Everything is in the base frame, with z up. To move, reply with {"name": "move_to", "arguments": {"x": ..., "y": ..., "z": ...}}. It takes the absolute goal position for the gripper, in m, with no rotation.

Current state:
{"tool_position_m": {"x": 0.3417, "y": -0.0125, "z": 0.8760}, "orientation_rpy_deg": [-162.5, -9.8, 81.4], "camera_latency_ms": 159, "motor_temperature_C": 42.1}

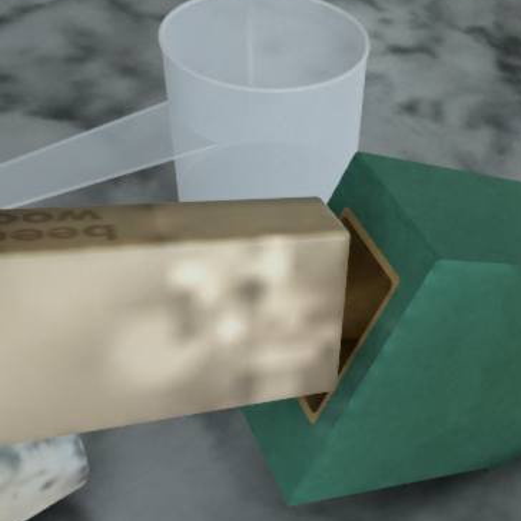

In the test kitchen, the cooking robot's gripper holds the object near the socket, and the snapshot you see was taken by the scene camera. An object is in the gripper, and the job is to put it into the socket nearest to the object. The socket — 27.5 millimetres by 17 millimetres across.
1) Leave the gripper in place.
{"name": "move_to", "arguments": {"x": 0.3417, "y": -0.0125, "z": 0.8760}}
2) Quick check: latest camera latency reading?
159 ms
